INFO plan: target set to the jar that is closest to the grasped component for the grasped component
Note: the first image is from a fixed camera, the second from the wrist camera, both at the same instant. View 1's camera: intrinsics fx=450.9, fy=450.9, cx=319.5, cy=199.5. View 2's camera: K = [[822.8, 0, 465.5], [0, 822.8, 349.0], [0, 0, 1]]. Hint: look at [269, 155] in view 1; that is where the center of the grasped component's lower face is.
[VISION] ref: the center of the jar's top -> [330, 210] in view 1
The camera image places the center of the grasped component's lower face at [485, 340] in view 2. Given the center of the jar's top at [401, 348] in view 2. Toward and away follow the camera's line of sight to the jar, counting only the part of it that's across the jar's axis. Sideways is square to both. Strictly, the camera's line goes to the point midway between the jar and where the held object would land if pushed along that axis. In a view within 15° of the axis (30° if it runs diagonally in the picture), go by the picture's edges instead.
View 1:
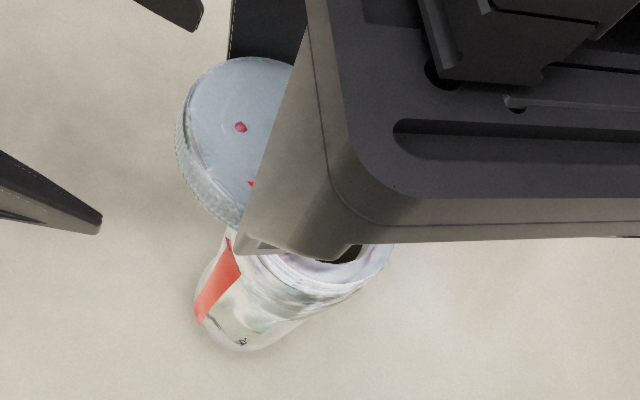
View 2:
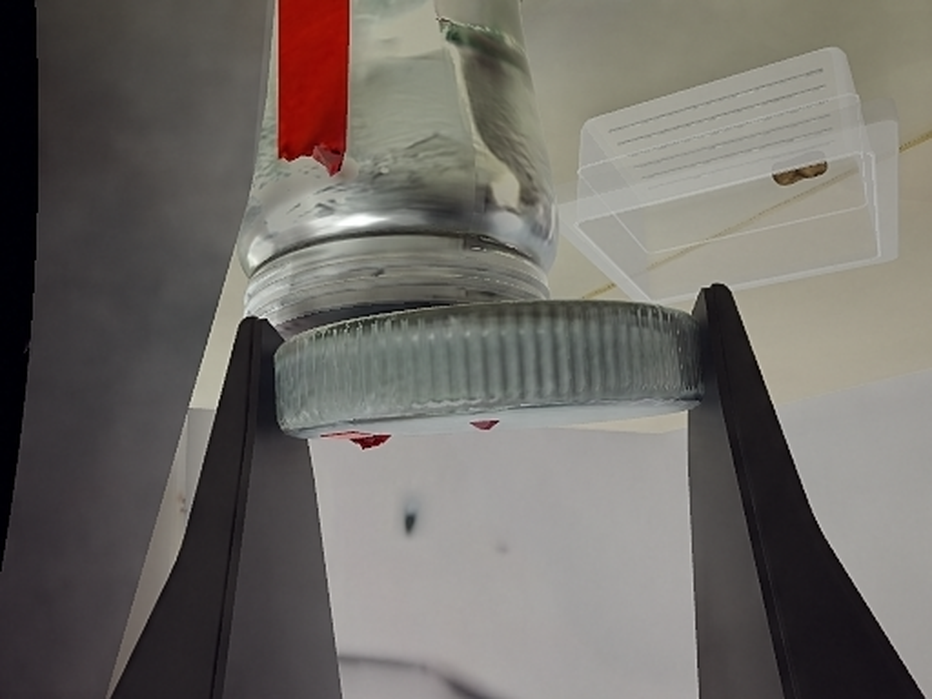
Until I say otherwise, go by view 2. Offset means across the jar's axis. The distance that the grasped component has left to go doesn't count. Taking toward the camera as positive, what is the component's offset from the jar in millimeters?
20 mm
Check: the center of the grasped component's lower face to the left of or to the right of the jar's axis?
right
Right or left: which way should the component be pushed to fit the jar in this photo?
It should be pushed to the left.
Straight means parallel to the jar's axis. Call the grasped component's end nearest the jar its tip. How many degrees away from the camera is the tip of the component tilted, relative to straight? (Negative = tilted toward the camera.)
-7°
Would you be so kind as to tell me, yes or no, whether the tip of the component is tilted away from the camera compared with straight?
No
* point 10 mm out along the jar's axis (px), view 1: [343, 195]
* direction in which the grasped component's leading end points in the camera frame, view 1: [-0.47, 0.41, 0.78]
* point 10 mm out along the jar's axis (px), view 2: [403, 413]
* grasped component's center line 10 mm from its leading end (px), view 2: [491, 419]
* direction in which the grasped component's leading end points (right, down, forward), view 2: [-0.07, -0.99, 0.14]
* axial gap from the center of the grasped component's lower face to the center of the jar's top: 5 mm
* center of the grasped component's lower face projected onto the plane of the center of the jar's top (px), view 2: [483, 304]
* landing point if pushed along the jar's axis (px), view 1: [265, 163]
